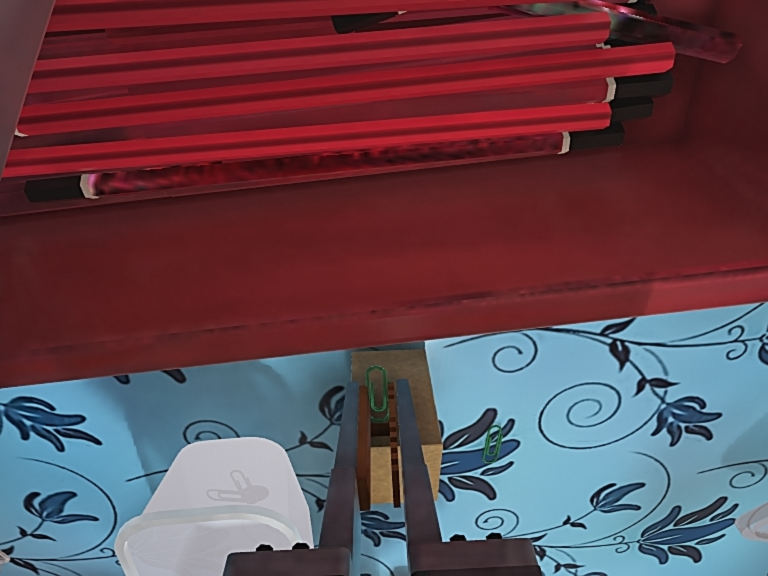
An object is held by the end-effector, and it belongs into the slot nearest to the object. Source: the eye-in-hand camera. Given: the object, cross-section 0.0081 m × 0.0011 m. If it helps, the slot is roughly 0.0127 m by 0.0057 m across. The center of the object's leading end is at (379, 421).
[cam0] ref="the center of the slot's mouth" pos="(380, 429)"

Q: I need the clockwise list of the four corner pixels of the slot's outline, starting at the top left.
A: (362, 424), (397, 422), (398, 435), (362, 436)

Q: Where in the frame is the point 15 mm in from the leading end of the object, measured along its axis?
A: (378, 394)

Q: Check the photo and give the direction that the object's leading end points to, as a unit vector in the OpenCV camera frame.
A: [0.01, 0.78, 0.62]

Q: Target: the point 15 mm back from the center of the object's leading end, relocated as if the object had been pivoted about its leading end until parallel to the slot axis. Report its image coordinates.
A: (378, 392)

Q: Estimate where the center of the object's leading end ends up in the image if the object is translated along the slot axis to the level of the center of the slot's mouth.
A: (379, 425)

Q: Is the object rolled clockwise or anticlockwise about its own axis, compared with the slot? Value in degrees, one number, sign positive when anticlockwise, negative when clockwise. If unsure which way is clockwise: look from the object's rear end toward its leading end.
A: -3

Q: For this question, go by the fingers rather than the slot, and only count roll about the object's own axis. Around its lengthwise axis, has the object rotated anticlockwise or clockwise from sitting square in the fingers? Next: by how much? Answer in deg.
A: 1° clockwise

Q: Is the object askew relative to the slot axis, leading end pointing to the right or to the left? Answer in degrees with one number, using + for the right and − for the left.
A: 0

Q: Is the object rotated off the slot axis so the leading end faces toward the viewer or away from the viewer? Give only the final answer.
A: away

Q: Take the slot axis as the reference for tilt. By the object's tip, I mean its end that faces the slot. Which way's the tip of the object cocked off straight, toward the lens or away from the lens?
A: Away
